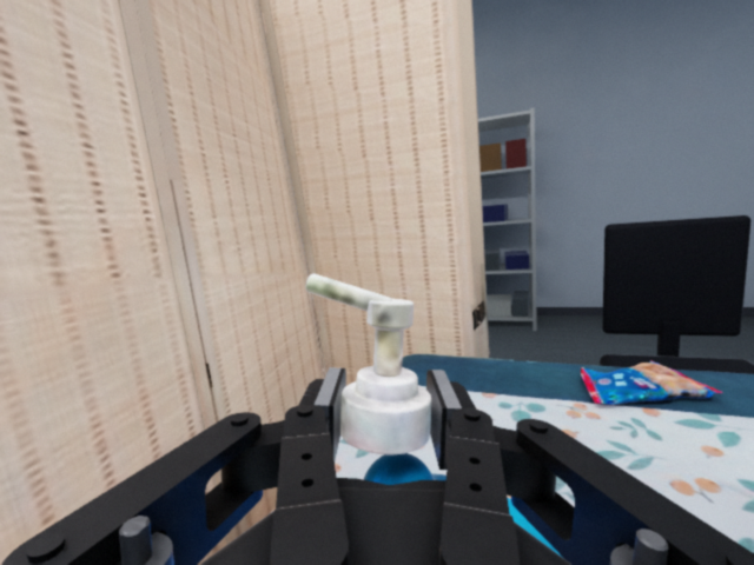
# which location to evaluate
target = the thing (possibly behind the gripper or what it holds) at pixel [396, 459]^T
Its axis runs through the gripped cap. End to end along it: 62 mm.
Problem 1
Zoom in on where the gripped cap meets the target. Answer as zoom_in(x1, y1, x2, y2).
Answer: zoom_in(290, 320, 460, 490)
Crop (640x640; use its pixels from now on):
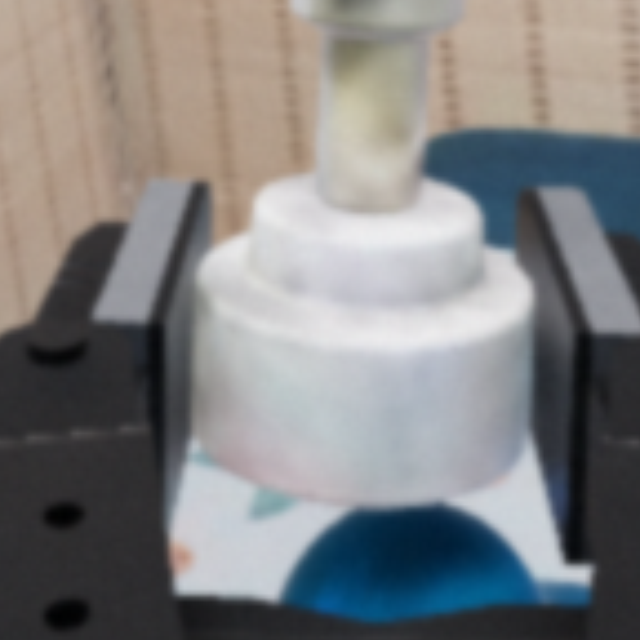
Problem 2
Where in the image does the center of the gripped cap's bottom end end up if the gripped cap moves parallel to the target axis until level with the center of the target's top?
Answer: [364, 495]
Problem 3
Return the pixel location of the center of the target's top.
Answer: [401, 527]
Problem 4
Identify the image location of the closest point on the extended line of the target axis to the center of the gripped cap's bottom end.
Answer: [394, 452]
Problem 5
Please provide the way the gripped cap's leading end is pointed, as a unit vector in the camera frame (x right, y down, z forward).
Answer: [-0.05, 1.00, 0.06]
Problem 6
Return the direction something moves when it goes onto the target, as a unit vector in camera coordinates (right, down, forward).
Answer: [0.09, 0.98, 0.18]
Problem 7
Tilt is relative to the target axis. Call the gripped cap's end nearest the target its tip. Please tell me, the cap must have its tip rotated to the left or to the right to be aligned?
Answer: To the right.
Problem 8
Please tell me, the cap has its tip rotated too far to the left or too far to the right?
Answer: Too far to the left.
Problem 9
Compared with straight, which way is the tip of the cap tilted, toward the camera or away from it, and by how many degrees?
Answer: Toward the camera, 7°
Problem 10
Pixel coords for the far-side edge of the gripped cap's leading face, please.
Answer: [350, 352]
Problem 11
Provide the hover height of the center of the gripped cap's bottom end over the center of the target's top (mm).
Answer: 8.6 mm
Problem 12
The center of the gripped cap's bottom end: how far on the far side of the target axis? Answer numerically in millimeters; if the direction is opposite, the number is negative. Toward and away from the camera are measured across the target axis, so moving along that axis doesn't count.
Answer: 5.8
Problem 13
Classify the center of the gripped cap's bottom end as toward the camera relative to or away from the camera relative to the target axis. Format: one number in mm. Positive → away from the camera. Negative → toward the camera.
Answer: 5.8
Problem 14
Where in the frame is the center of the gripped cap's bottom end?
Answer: [357, 423]
